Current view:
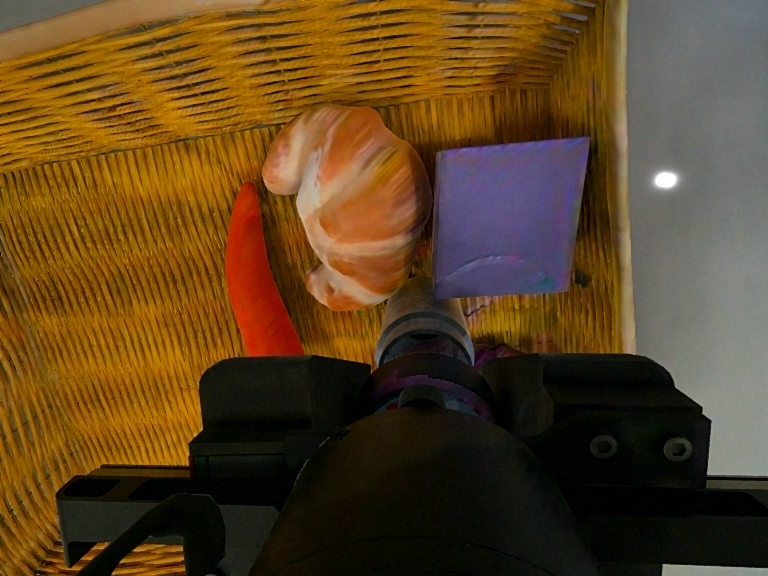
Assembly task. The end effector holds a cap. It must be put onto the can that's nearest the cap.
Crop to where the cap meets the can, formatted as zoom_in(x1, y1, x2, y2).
zoom_in(300, 300, 510, 510)
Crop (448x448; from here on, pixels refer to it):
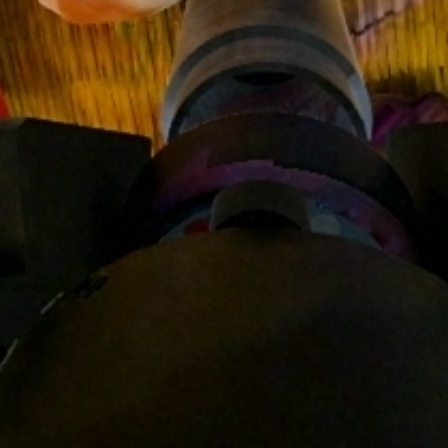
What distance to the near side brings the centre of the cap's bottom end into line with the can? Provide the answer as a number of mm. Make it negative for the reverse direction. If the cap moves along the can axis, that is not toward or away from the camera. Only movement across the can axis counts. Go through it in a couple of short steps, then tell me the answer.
Leading end at [268, 240], can at [266, 155]
Gap along the axis ≈ 28.5 mm
Pushed straight on, it lands at [265, 157]
Its miss has a component of 2.2 px to the far side
Scale that way ≈ 4.56 px/mm
Offset = 2.2 / 4.56 = 0.5 mm
Final answer: +0.5
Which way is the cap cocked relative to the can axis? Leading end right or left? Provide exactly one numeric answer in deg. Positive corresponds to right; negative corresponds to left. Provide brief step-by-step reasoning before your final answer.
Leading end at [268, 240]
10 mm back along its center line: [268, 279]
If it were straight, that would be at [269, 276]
The difference has a component of 0.7 px left
At about 6.42 px/mm, that's 0.7 / 6.42 = 0.1 mm
Its rear end leans asin(0.1 / 10) = 1° that way, so its leading end points right
Final answer: +1
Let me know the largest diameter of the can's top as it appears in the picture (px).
204
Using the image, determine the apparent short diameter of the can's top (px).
182
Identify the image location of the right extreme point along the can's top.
[370, 154]
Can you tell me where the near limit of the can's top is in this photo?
[263, 60]
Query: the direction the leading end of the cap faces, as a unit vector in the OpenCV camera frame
[0.09, -0.34, 0.94]
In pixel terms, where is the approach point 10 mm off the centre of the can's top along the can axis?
[267, 181]
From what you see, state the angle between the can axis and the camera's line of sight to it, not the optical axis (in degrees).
28
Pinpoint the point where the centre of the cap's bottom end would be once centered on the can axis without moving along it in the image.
[269, 237]
